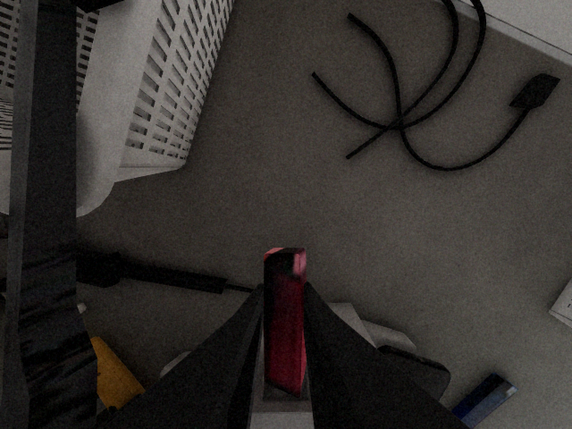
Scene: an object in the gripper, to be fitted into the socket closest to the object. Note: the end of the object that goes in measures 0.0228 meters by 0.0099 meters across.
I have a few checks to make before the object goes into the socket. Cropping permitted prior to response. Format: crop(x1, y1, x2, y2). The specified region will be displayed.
crop(170, 199, 400, 429)
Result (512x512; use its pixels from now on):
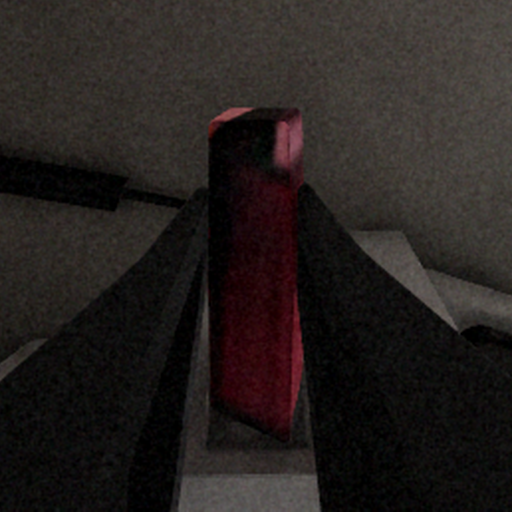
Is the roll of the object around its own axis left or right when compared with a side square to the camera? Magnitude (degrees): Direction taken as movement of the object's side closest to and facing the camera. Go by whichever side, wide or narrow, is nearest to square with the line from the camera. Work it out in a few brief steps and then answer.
Across its leading end, its midline runs from (218, 393) to (295, 428)
Square to the camera, that would run from (213, 411) to (297, 409)
So it's rolled about 25° left
Final answer: 25° left
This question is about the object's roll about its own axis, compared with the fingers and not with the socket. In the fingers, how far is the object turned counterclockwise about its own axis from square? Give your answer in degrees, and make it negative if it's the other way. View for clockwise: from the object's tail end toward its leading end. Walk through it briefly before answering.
Across its leading end, its midline runs from (218, 393) to (295, 428)
Square in the fingers, that would run from (213, 411) to (297, 409)
So it's rolled about 24° clockwise
Final answer: -24
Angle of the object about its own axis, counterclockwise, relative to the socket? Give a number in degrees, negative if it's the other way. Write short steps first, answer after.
Across its leading end, its midline runs from (218, 393) to (295, 428)
Matched to the socket, that would run from (213, 410) to (297, 409)
So it's rolled about 24° clockwise
Final answer: -24
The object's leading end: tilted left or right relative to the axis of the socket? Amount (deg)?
0°
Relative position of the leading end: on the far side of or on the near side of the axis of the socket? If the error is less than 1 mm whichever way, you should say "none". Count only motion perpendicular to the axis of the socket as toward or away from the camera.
Near side
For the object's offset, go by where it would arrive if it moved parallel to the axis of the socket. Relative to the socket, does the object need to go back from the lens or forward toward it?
Back from the lens, 2.0 mm.
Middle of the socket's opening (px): (256, 417)
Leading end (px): (255, 410)
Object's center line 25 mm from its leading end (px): (254, 325)
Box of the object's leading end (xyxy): [209, 377, 301, 448]
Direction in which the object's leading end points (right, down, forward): [0.01, 0.99, 0.14]
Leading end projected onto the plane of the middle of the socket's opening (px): (256, 425)
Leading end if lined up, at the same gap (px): (256, 402)
